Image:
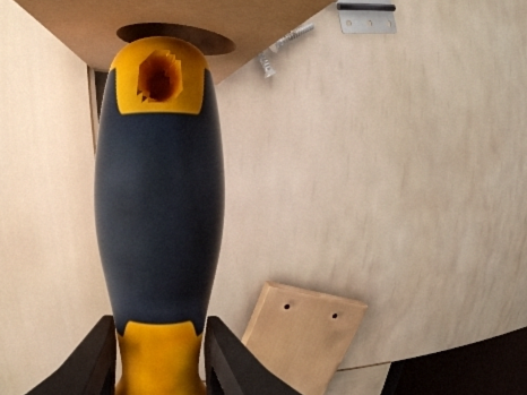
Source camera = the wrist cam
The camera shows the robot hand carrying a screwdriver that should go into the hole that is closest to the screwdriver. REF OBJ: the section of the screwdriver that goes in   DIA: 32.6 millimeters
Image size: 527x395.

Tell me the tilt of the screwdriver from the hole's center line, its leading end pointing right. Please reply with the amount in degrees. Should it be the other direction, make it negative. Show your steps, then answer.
Leading end at (160, 42)
50 mm back along its center line: (159, 226)
If it were straight, that would be at (139, 220)
The difference has a component of 20.4 px right
At about 3.66 px/mm, that's 20.4 / 3.66 = 5.6 mm
Its rear end leans asin(5.6 / 50) = 6° that way, so its leading end points left
So: -6

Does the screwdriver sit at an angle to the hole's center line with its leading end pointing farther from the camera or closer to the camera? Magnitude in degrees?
farther, 8 degrees

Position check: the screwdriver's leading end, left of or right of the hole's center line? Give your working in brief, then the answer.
Leading end at (160, 42), hole at (176, 41)
Gap along the axis ≈ 1.0 mm
Pushed straight in, it lands at (160, 39)
Its miss has a component of 15.3 px left
Scale that way ≈ 3.64 px/mm
Offset = 15.3 / 3.64 = 4.2 mm
So: left
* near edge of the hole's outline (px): (179, 24)
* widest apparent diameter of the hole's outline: 121 px
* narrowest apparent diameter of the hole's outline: 29 px
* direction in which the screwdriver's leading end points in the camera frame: [0.00, -1.00, -0.03]
